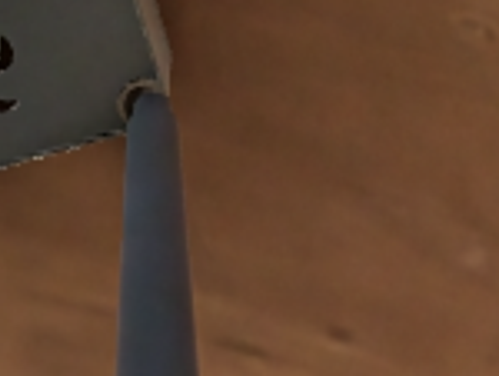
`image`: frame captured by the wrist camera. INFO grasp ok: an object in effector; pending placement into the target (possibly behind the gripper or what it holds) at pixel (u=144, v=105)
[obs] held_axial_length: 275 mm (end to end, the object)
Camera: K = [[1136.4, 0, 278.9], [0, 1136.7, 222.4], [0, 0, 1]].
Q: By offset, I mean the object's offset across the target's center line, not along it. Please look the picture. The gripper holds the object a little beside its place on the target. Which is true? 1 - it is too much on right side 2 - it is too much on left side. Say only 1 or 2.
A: 1
